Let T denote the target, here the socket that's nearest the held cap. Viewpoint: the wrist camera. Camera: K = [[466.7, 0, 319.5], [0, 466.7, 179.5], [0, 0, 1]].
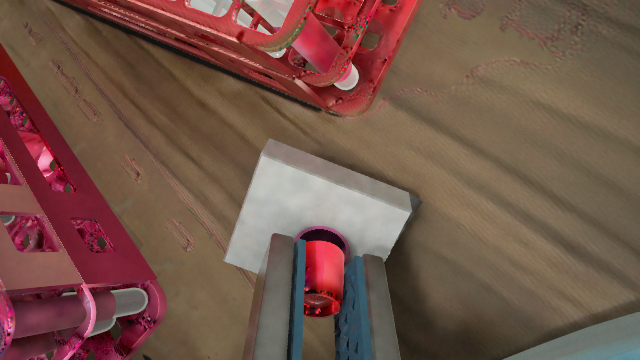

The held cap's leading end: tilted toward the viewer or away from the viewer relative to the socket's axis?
Toward

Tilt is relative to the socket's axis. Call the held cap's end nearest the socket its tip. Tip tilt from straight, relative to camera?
21° toward the camera.

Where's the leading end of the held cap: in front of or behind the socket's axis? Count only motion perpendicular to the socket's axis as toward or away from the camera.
In front

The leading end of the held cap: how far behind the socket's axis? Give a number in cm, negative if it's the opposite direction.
-0.7

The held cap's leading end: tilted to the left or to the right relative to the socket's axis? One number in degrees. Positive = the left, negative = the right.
5
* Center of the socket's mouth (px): (320, 251)
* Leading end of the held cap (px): (319, 255)
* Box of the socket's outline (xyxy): [295, 229, 346, 272]
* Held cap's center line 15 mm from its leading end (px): (316, 302)
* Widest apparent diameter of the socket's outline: 51 px
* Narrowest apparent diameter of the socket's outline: 43 px
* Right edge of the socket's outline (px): (346, 255)
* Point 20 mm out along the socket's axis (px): (314, 290)
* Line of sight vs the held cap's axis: 55 degrees
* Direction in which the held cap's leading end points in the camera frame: [0.05, -0.71, 0.70]
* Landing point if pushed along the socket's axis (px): (322, 231)
